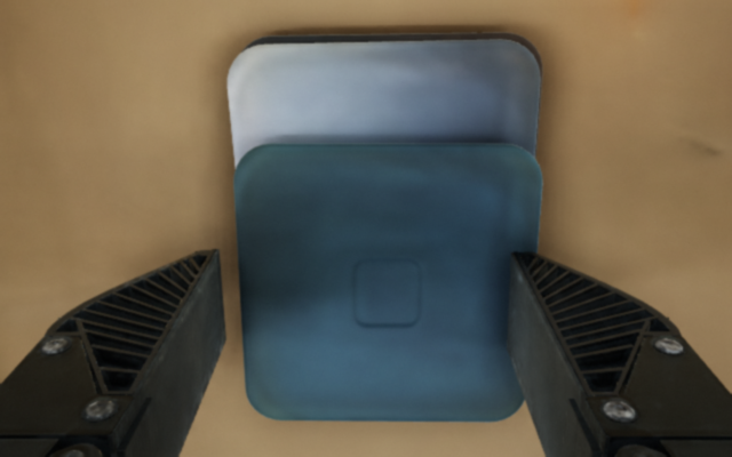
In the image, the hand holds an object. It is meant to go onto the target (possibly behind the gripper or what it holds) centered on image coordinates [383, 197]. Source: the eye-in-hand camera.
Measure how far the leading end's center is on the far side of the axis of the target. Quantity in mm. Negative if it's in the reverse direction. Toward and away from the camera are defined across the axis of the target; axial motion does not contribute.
22.7
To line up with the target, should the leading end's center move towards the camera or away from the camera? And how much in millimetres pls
towards, 22.7 mm
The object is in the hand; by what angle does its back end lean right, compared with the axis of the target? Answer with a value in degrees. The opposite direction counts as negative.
1
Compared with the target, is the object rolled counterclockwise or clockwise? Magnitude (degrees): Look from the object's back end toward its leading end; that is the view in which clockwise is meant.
clockwise, 1°
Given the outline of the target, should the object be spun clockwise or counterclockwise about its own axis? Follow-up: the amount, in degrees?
counterclockwise, 1°
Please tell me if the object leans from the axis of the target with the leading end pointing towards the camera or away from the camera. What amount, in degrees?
away, 5°
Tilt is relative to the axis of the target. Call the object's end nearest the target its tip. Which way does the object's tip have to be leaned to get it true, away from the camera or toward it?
Toward
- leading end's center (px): [386, 288]
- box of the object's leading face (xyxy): [232, 142, 544, 418]
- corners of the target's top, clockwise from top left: [221, 46], [544, 40], [523, 327], [248, 327]
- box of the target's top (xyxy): [221, 40, 544, 327]
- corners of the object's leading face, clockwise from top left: [232, 142], [544, 143], [523, 418], [247, 416]
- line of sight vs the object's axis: 21°
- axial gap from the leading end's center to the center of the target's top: 5.7 mm
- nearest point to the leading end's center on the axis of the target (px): [382, 204]
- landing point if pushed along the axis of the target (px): [386, 279]
